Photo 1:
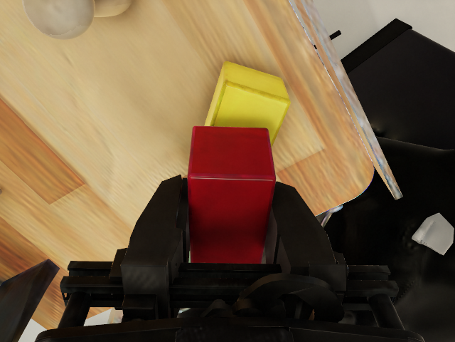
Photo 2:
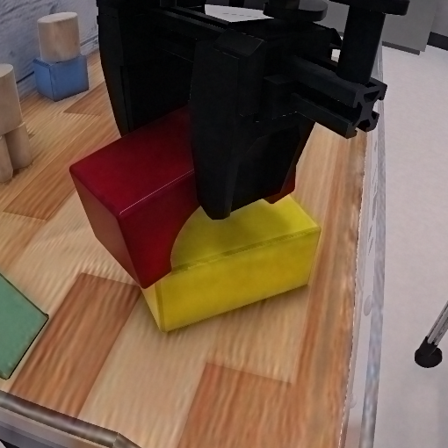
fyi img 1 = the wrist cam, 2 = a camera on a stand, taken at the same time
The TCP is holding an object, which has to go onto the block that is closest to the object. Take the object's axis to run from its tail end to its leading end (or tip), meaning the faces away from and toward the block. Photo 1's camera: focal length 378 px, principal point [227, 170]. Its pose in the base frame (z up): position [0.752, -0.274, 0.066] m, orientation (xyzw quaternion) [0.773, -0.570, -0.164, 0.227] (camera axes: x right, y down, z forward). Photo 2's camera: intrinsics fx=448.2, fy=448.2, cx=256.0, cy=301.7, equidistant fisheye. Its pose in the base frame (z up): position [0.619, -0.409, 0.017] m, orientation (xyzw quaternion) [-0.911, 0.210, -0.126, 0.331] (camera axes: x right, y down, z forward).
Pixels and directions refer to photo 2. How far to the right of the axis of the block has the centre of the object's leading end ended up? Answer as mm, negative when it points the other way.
-9.9
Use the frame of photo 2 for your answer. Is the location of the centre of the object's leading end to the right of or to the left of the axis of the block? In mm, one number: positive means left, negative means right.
9.9
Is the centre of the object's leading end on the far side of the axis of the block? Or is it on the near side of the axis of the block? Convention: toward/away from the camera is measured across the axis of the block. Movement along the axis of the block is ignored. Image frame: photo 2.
near side
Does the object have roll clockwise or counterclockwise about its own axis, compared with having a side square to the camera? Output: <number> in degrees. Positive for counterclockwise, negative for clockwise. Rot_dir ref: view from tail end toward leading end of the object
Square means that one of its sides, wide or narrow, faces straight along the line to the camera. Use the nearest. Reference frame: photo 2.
31.1
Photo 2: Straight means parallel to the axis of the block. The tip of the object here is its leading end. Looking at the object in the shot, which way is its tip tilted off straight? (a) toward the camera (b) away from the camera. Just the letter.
b
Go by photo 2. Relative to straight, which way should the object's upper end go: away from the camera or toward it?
Its upper end should go away from the camera.
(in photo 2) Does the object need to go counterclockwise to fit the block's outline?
No
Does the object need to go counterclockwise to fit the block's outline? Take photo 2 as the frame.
No
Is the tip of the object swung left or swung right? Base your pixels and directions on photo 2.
It's swung right.
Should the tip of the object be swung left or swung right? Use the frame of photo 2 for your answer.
It should be swung left.
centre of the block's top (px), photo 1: [235, 154]
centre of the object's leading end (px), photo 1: [227, 182]
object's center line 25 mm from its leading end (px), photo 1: [227, 226]
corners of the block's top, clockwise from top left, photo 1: [223, 80], [292, 101], [244, 213], [186, 199]
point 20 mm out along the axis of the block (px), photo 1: [236, 179]
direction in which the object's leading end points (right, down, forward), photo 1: [-0.01, -0.66, 0.75]
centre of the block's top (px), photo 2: [226, 222]
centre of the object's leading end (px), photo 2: [196, 212]
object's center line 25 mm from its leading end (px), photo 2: [186, 149]
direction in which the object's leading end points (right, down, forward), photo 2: [0.02, 0.57, 0.82]
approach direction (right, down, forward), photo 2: [-0.09, 0.66, 0.75]
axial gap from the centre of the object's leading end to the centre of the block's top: 7.2 mm
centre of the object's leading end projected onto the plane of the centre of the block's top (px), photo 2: [196, 229]
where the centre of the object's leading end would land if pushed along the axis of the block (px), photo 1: [227, 173]
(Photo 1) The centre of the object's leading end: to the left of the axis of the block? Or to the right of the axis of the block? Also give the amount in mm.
left, 3.9 mm
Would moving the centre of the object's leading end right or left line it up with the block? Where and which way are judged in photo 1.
right
